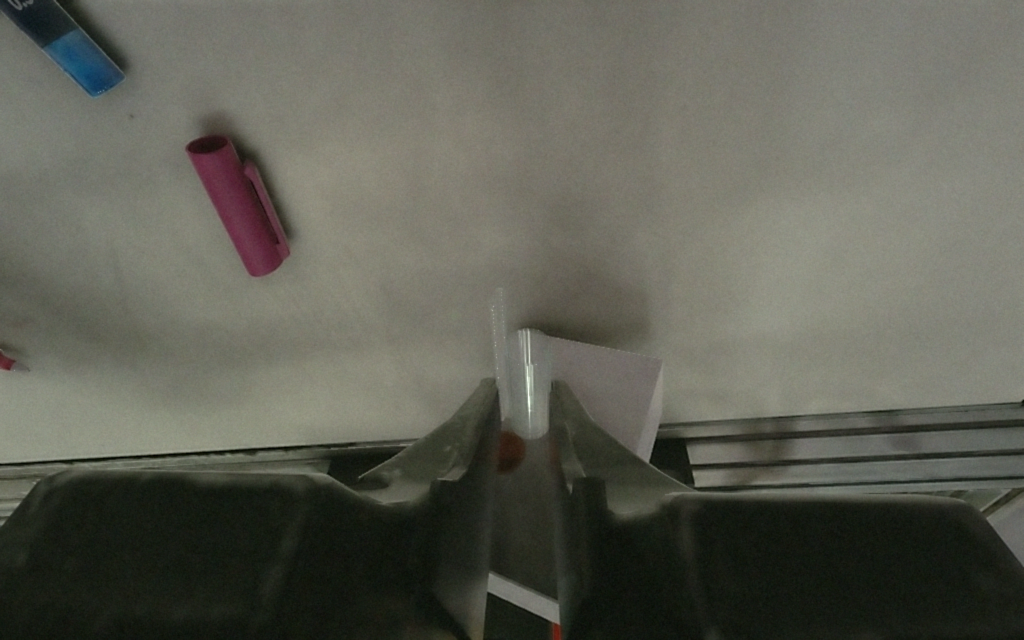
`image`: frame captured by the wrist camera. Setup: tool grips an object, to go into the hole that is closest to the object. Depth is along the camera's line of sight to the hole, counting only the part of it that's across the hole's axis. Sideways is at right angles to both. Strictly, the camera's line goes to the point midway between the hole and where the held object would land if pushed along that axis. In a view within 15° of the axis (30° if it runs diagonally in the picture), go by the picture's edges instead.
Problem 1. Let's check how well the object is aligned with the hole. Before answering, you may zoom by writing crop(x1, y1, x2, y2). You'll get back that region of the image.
crop(380, 240, 650, 510)
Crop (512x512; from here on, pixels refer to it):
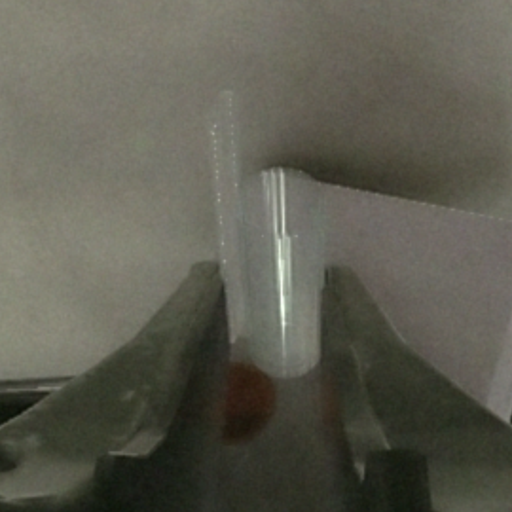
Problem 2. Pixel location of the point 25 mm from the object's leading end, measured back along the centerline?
(272, 248)
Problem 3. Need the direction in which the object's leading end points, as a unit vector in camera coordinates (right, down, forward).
[0.04, 0.68, 0.73]
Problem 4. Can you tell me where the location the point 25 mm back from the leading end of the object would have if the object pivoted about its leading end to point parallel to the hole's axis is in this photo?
(242, 251)
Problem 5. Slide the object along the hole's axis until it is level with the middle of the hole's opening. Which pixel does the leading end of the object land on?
(286, 370)
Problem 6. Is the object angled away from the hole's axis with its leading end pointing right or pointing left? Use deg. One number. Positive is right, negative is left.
-9
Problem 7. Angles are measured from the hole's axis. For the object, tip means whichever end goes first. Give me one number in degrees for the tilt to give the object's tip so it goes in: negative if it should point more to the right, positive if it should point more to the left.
-9°
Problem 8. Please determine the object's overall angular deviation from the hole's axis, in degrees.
10
